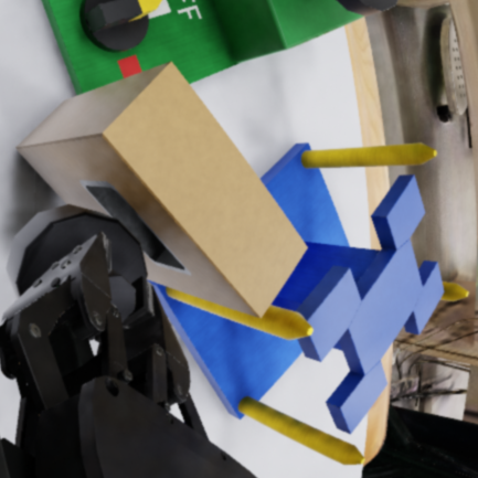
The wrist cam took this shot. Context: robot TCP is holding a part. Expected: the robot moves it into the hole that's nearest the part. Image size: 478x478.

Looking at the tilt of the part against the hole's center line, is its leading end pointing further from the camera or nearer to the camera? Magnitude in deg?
5.9° nearer
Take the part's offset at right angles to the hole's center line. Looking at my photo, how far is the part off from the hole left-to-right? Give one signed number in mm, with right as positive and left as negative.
-6.1 mm
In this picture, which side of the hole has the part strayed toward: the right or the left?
It has strayed toward the left.
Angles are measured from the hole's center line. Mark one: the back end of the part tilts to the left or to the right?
left
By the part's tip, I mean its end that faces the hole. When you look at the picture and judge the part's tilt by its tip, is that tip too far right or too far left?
The tip is too far right.
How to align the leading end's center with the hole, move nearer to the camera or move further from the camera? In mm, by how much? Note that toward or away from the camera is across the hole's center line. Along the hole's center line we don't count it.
0.3 mm further
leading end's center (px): (119, 226)
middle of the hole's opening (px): (134, 228)
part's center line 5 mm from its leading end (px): (111, 234)
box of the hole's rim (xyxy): [83, 185, 187, 270]
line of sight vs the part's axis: 81.6°
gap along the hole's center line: 4.5 mm
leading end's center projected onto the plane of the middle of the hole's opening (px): (125, 219)
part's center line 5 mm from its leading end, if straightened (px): (112, 234)
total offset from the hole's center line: 6.1 mm
